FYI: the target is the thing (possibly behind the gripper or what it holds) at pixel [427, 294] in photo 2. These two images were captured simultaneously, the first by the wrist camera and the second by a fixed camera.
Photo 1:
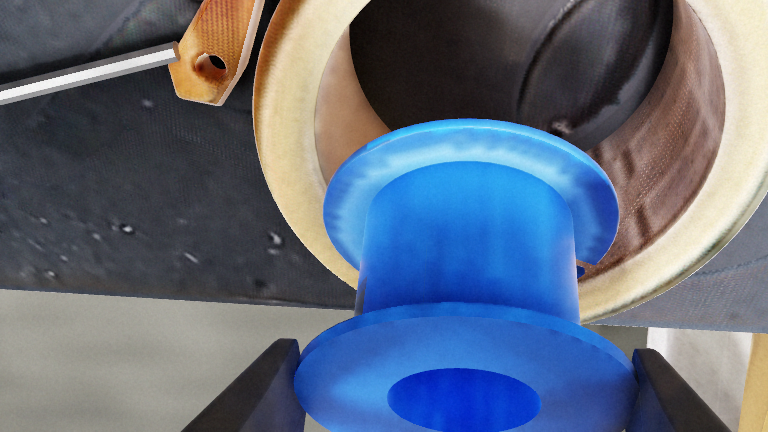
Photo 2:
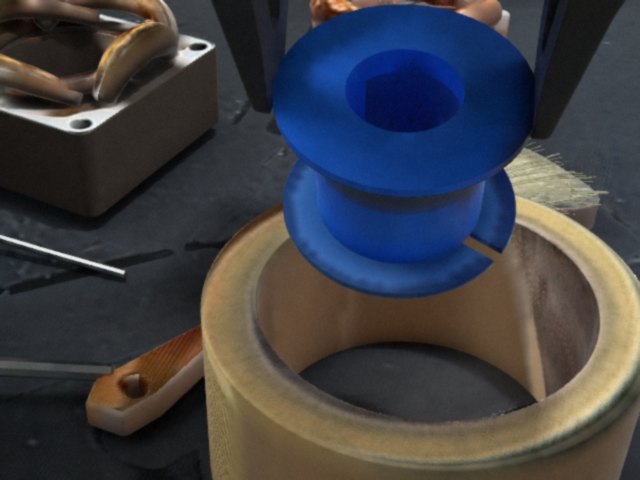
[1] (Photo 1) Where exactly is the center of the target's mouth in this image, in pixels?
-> (513, 142)

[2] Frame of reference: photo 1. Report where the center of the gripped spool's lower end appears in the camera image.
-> (468, 219)

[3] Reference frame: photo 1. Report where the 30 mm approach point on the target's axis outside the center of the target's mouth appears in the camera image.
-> (519, 234)

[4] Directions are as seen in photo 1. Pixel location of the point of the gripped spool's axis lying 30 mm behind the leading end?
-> (465, 378)

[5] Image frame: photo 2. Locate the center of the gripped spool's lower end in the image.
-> (398, 203)

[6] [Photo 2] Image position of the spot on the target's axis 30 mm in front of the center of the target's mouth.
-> (440, 186)

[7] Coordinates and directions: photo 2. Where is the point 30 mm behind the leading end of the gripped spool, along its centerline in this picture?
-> (404, 104)

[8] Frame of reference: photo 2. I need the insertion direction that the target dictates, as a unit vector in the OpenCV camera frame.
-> [-0.02, 0.81, 0.59]

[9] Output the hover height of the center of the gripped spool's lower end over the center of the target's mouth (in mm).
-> 24.8 mm

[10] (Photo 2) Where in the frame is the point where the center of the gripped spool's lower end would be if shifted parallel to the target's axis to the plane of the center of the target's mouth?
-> (391, 292)

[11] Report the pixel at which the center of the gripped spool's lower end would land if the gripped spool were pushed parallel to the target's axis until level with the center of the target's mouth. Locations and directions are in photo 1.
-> (470, 146)

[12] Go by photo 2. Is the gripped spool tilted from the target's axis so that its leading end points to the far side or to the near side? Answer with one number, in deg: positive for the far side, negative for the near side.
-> +17

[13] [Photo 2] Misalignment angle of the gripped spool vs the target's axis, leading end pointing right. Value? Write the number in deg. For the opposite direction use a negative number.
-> 0
